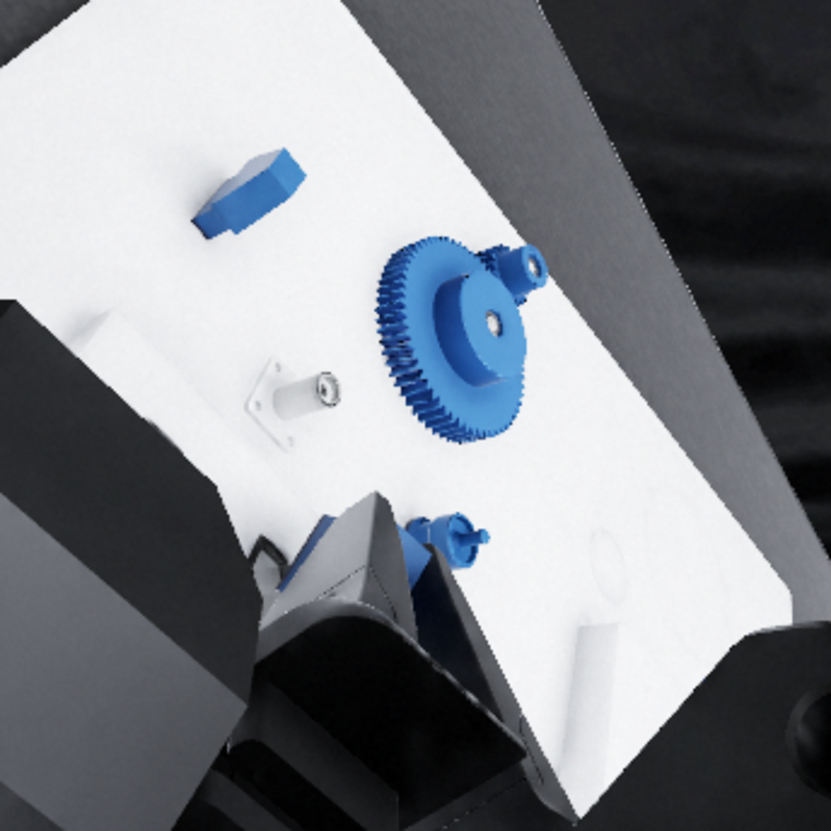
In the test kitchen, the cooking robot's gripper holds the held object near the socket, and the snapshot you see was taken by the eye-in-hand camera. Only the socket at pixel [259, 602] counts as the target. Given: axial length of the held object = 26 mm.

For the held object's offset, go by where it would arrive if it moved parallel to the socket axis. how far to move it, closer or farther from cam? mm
closer, 9 mm
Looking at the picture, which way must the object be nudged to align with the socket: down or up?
Down
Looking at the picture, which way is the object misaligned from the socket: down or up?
Up
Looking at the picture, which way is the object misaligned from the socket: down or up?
Up
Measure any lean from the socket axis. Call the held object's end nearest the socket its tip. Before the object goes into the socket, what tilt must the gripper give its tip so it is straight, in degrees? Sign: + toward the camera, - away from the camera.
+18°
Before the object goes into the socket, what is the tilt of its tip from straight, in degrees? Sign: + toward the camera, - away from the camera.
-18°
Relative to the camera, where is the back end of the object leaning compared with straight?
Toward the camera
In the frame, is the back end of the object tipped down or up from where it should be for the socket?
down
